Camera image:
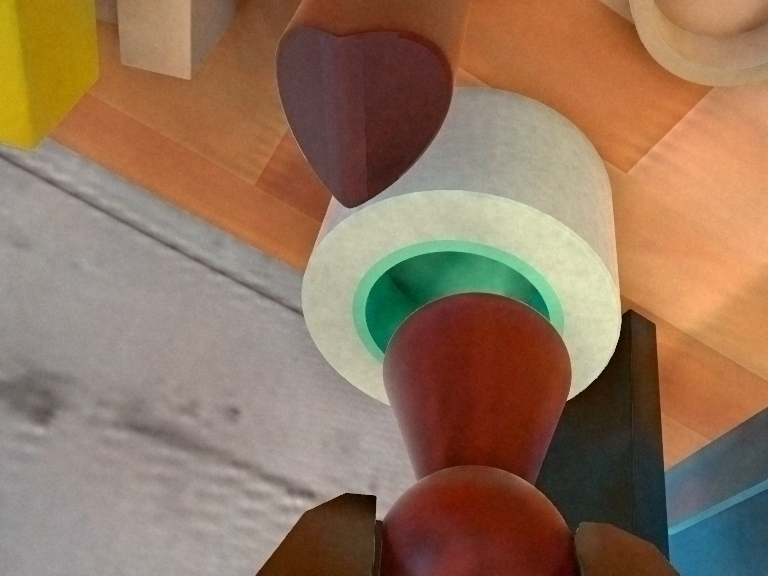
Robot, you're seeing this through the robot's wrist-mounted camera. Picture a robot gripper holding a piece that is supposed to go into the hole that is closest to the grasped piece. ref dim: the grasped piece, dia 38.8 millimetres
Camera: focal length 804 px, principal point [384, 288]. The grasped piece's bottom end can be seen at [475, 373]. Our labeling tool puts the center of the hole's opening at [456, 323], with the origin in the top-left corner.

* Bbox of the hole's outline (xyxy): [365, 251, 549, 385]
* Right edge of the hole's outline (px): [549, 335]
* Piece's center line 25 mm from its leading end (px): [475, 447]
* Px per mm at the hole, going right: 4.5
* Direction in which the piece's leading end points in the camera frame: [0.11, -0.44, 0.89]
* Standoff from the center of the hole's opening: 14.5 mm
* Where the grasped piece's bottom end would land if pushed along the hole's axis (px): [481, 324]
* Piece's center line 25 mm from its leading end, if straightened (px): [465, 473]
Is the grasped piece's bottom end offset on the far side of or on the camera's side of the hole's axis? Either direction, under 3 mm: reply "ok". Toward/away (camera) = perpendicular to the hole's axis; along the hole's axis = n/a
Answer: ok
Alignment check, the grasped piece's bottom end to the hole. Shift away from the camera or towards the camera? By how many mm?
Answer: 0.5 mm away
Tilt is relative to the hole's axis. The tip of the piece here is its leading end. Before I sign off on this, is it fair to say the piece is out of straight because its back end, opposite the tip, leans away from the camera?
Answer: No
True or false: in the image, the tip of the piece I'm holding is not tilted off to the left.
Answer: False
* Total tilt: 16°
